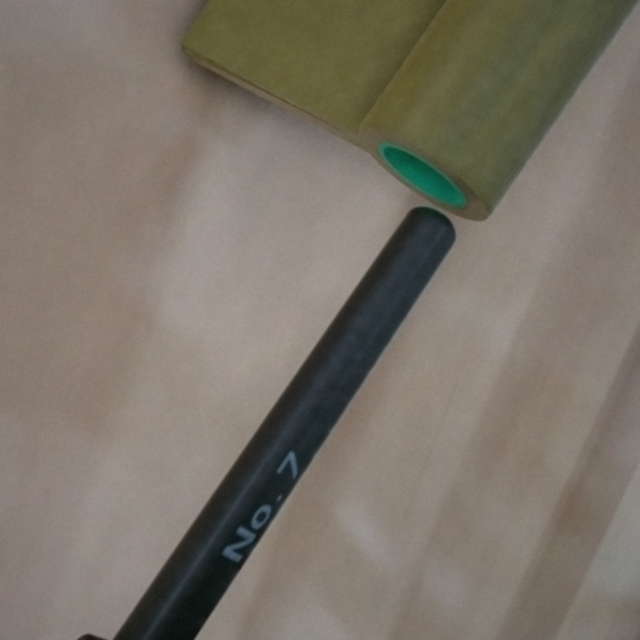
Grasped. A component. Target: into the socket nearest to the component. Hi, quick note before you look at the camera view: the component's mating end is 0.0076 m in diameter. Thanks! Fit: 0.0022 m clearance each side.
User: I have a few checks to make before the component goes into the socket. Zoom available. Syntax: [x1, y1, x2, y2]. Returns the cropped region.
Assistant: [190, 30, 560, 400]
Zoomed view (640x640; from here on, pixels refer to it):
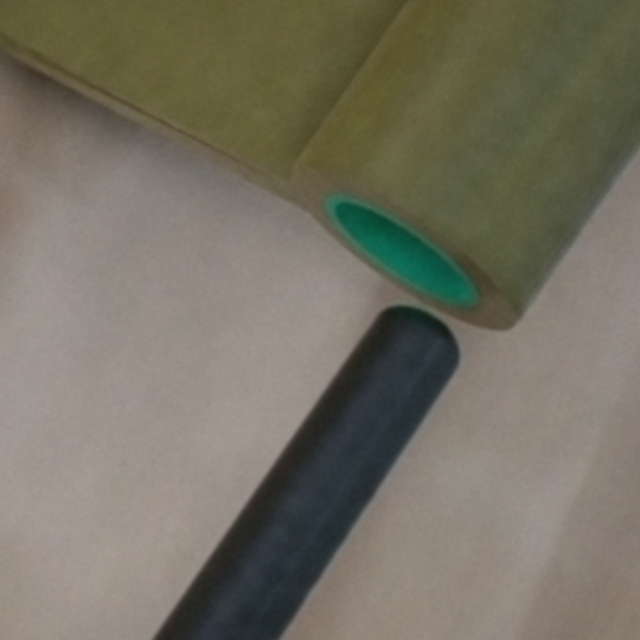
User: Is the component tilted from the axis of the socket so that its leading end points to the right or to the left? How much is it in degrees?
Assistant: 1° left
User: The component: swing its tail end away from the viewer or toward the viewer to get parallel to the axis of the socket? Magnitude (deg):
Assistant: 8° away
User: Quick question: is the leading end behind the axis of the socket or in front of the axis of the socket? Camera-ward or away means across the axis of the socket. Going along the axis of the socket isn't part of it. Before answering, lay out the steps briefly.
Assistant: Leading end at (432, 319), socket at (401, 252)
Gap along the axis ≈ 3.2 mm
Pushed straight in, it lands at (457, 283)
Its miss has a component of 5.8 px toward the viewer
Scale that way ≈ 3.47 px/mm
Offset = 5.8 / 3.47 = 1.7 mm
Answer: In front
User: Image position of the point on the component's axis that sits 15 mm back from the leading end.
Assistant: (319, 486)
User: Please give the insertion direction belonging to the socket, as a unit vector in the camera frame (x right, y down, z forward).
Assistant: [0.57, -0.82, 0.00]
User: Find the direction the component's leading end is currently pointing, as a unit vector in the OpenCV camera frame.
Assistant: [0.56, -0.82, 0.14]
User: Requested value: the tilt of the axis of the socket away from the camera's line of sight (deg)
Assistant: 76
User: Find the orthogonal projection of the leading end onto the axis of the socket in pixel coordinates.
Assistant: (376, 287)
